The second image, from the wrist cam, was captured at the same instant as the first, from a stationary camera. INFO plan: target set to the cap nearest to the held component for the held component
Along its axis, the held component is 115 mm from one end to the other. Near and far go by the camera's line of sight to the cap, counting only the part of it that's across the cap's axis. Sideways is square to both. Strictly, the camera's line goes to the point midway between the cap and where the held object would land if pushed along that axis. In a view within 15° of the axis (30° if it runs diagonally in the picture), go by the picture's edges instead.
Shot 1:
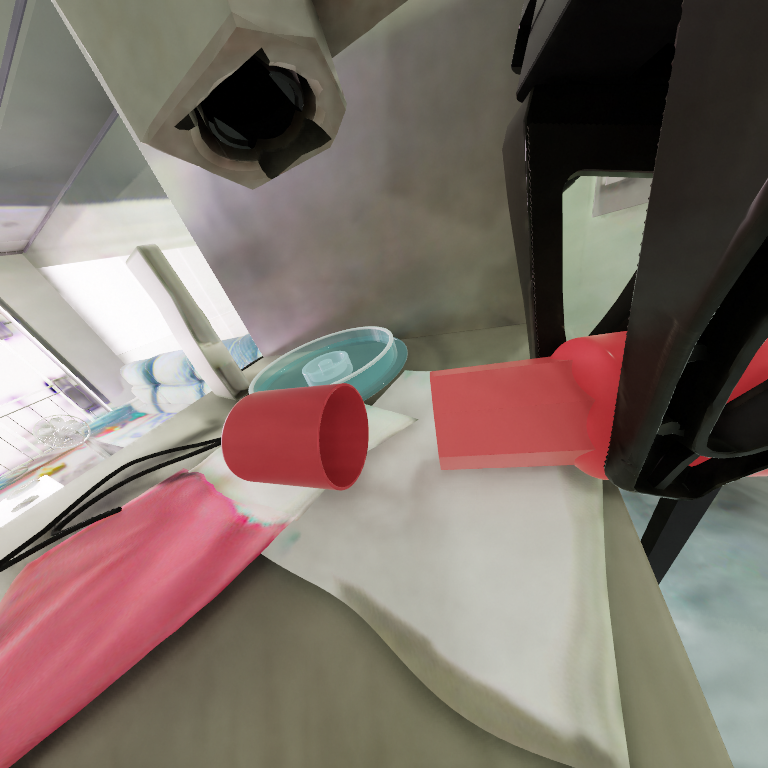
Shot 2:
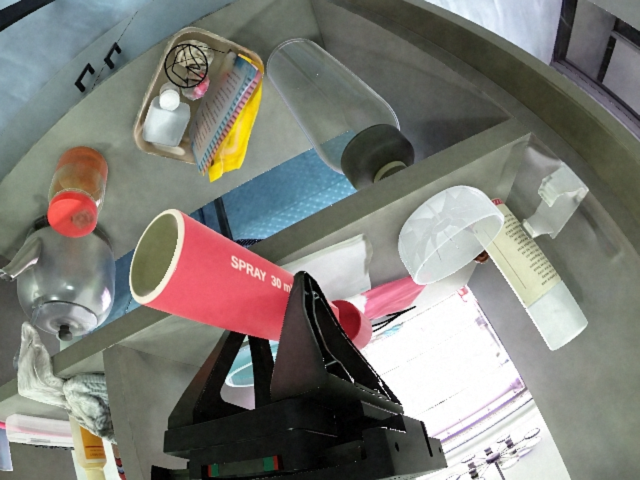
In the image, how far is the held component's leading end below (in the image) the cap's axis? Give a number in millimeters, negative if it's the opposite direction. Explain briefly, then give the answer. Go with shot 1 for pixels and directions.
Leading end at [434, 418], cap at [348, 434]
Gap along the axis ≈ 28.4 mm
Pushed straight in, it lands at [348, 420]
Its miss has a component of 13.6 px up in the image
Scale that way ≈ 3.08 px/mm
Offset = 13.6 / 3.08 = 4.4 mm
=> -4.4

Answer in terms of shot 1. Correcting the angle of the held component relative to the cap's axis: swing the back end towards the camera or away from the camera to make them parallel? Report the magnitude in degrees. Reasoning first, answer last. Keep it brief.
If it were straight, the held component would be seen about 82° from end-on
It's seen about 89° from end-on
Its back end leans 89 - 82 = 7° away from the camera, so its leading end points towards the camera
=> Towards, 7°

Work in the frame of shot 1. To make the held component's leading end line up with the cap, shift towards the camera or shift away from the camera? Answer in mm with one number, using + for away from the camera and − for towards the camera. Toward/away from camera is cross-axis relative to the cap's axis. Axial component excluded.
0.0

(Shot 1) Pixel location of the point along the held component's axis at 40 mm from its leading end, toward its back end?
[592, 405]

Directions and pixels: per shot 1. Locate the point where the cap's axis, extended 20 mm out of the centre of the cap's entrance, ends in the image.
[407, 434]

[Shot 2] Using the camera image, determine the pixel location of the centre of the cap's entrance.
[337, 323]

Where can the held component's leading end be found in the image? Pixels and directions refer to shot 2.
[319, 320]

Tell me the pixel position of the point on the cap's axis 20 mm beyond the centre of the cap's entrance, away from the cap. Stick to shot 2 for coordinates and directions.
[327, 316]

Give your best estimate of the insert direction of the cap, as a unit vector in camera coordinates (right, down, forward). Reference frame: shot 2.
[0.38, 0.43, 0.82]

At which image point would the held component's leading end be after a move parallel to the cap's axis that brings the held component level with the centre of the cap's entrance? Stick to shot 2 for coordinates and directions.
[335, 329]
